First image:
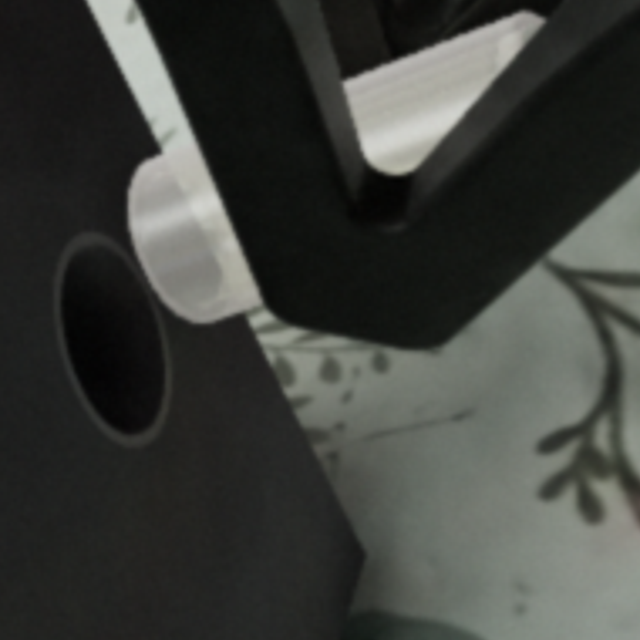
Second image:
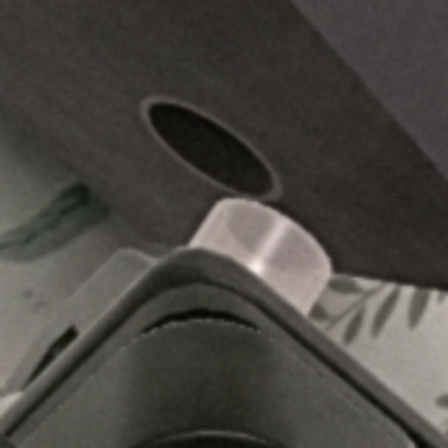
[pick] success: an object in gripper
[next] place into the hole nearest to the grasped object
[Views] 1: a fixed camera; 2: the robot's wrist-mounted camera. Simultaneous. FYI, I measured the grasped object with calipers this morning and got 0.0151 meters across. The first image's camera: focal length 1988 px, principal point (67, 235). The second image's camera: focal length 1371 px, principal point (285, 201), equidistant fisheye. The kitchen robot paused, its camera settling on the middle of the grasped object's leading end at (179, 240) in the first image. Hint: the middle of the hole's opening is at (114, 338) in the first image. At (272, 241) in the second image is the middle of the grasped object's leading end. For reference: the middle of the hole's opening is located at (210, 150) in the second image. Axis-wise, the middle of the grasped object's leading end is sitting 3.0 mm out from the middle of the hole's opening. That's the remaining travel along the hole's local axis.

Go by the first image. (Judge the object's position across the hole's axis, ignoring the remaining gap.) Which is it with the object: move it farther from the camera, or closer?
Move it closer to the camera, 10.7 mm.
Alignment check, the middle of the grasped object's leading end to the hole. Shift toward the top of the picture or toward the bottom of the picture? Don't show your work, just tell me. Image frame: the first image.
Down
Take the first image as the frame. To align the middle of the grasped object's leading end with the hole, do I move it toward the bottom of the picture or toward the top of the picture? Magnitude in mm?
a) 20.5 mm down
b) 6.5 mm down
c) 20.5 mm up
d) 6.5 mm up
b
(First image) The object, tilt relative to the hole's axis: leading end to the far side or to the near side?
Far side
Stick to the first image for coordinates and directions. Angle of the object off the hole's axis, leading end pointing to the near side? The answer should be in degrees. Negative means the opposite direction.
-5
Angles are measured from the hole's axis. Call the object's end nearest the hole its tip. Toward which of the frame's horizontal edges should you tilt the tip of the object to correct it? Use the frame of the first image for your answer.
Toward the top edge
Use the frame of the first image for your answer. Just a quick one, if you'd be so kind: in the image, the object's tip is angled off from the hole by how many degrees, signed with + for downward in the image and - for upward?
+3°
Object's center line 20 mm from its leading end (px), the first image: (377, 167)
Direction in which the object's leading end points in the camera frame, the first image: [-0.78, 0.30, 0.55]
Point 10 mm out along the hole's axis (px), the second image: (160, 222)
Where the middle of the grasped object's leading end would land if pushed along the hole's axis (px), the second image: (286, 219)
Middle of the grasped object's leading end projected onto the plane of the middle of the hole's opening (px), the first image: (149, 249)
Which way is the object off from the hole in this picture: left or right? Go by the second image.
right
